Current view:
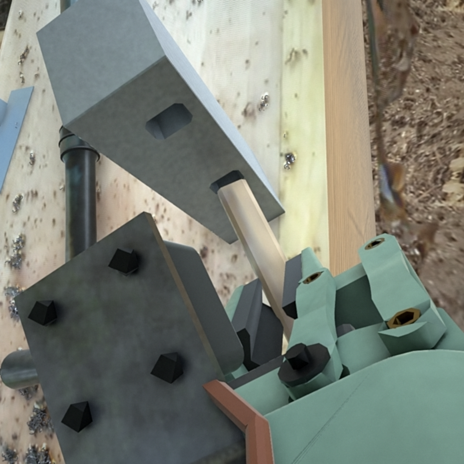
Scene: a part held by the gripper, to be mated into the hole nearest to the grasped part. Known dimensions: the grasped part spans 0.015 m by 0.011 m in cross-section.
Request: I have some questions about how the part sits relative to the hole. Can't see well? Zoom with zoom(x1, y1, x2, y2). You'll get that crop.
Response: zoom(150, 110, 320, 280)
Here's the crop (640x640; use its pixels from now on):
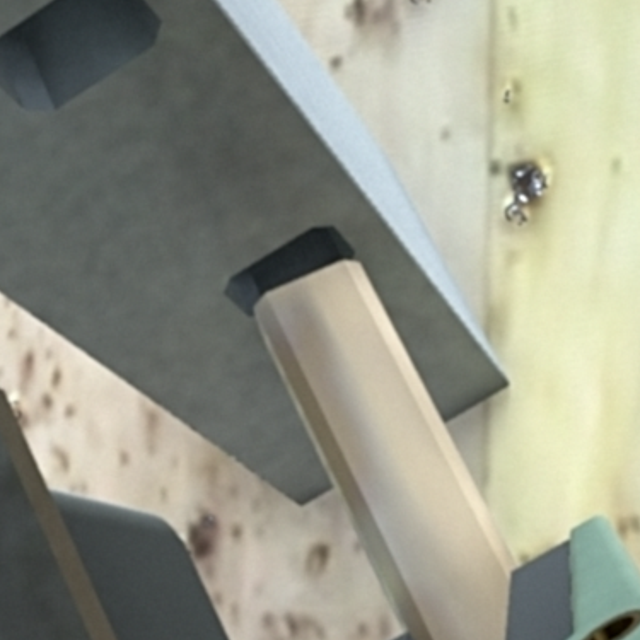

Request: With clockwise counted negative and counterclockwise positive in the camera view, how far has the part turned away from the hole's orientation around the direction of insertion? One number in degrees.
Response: -16.4°

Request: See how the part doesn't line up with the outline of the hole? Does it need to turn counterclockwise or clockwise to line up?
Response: counterclockwise

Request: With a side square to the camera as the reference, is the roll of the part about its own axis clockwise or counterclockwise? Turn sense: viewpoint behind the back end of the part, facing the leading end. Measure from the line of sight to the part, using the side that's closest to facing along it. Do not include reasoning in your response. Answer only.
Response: Clockwise

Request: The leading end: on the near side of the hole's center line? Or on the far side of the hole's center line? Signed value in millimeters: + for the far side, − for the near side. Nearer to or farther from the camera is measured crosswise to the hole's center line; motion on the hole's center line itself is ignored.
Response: -4

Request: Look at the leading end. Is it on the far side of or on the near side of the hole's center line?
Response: Near side

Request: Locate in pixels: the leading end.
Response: (309, 298)

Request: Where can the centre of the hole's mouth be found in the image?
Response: (290, 272)

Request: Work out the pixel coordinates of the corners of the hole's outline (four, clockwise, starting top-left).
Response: (215, 286), (327, 217), (361, 259), (255, 323)

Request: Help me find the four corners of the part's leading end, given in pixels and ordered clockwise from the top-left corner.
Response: (251, 299), (357, 254), (364, 297), (263, 340)

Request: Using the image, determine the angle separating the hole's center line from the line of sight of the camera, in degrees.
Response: 58.3°

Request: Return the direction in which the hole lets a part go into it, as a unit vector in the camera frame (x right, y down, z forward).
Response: [-0.38, -0.82, 0.43]

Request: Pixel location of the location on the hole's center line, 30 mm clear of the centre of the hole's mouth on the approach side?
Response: (378, 452)

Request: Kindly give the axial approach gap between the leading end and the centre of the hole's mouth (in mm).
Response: 7 mm

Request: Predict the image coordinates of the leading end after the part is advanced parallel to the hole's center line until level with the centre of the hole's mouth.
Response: (289, 256)

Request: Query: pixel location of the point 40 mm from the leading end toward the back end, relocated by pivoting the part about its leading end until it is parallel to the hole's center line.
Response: (435, 554)
